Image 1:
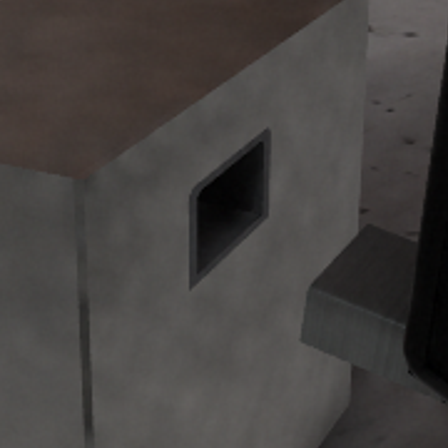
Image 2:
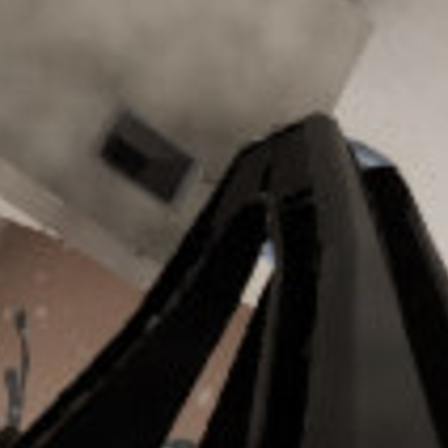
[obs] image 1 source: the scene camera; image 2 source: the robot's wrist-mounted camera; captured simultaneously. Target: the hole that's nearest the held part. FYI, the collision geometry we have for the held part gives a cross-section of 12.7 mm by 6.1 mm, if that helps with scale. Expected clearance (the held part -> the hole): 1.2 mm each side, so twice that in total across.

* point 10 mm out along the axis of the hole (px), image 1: (325, 223)
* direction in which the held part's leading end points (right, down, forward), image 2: [-0.64, 0.20, 0.74]
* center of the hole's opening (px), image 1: (231, 204)
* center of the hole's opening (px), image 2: (147, 157)
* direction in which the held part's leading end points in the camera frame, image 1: [-0.89, -0.34, 0.30]
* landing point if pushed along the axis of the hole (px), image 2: (188, 179)
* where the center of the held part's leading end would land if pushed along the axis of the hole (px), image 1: (193, 248)
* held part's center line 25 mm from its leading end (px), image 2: (357, 170)
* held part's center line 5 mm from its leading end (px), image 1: (384, 299)
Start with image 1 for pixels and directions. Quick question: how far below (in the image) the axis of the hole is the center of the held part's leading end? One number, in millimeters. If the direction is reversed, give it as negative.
4.9
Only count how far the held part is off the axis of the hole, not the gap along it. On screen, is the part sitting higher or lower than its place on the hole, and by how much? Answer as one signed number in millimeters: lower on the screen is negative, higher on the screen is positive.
-4.9 mm
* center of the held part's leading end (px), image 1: (335, 279)
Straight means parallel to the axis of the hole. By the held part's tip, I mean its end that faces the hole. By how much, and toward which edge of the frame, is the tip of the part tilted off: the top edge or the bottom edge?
9.5° toward the top edge
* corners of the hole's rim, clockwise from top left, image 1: (197, 193), (264, 138), (262, 214), (197, 275)
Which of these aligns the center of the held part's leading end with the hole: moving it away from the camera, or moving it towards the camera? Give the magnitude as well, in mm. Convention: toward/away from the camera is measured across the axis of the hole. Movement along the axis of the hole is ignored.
away, 6.8 mm
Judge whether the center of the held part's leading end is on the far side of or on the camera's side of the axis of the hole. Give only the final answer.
camera's side
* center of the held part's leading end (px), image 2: (236, 182)
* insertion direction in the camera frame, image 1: [-0.93, -0.18, 0.31]
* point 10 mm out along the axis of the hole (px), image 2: (177, 159)
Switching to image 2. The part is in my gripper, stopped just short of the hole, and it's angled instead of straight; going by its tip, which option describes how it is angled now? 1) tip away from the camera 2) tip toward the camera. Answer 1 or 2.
2
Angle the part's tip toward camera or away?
away
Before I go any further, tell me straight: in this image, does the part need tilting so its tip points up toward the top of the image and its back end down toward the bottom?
Yes
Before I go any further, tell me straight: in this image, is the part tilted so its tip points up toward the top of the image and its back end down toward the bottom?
No
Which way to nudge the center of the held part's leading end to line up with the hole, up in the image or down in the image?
up
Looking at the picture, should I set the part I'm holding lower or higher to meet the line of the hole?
higher
